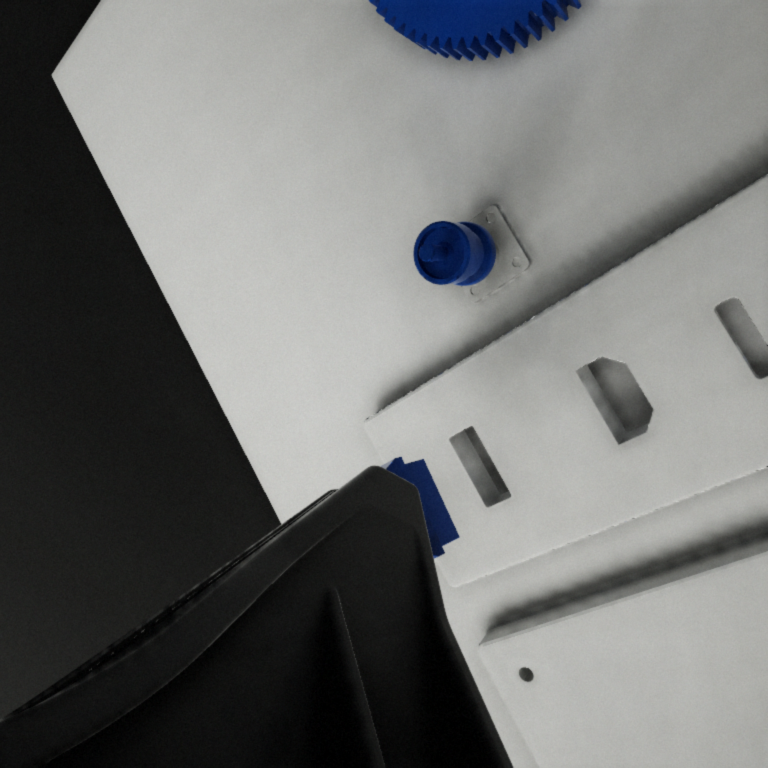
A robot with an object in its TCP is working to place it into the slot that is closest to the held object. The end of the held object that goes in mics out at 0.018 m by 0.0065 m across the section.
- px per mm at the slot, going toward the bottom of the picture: 3.9
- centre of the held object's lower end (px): (430, 503)
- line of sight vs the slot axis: 27 deg
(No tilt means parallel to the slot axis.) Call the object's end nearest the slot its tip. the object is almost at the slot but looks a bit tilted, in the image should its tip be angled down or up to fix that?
its tip should be angled up.
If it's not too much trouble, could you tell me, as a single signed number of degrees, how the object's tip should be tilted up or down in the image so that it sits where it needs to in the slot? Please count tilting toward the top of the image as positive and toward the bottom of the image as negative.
+6°
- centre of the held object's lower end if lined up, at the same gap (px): (437, 498)
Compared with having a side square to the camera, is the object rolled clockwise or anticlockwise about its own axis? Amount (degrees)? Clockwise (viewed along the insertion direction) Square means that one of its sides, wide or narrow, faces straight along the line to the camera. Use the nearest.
anticlockwise, 4 deg
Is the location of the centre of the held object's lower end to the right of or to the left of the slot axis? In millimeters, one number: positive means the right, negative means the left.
-1.7
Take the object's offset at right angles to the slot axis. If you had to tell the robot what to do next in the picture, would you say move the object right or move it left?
I'd say move it right.
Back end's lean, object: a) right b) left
b
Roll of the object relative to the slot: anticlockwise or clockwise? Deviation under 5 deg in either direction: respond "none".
none
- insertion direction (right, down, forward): [0.49, -0.16, 0.86]
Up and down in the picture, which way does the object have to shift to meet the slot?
Up
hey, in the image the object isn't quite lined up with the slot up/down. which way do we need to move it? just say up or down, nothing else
up
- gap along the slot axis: 24.6 mm
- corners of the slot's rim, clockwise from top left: (447, 438), (472, 425), (512, 496), (486, 508)
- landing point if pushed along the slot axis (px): (472, 471)
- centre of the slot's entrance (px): (479, 466)
